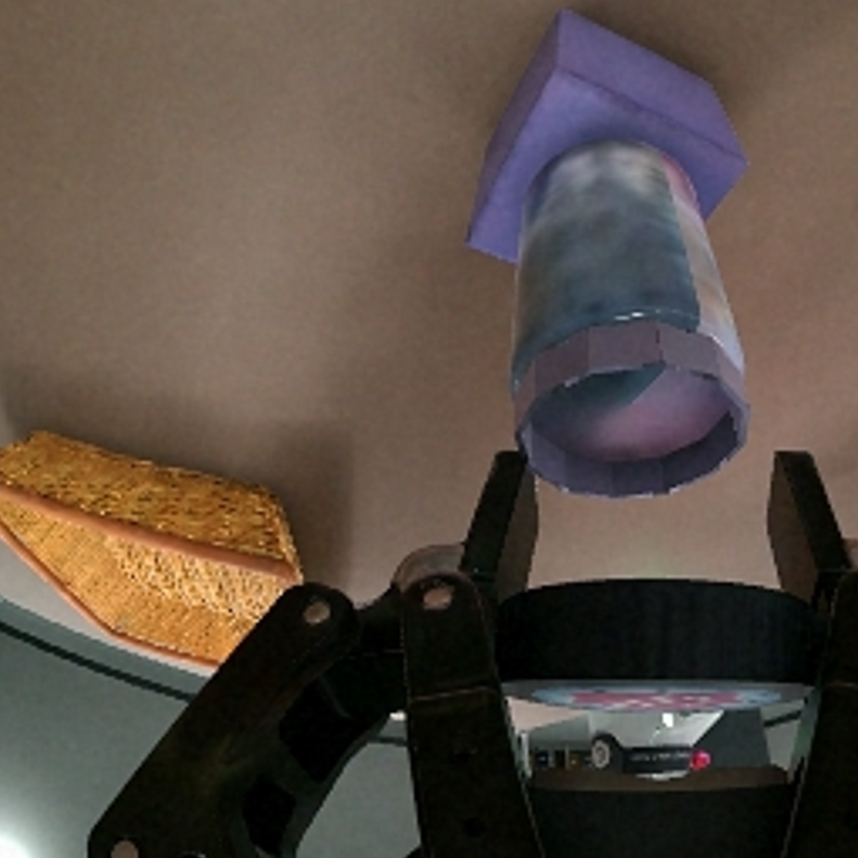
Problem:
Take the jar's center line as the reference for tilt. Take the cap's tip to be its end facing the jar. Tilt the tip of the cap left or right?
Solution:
Left

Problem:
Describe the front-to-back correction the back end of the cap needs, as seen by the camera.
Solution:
Leaning toward the camera

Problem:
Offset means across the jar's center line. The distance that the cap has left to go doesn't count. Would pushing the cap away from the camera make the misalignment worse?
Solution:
Yes

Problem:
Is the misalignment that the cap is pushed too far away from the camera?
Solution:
Yes

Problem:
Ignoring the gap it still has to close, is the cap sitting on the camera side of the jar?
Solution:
No
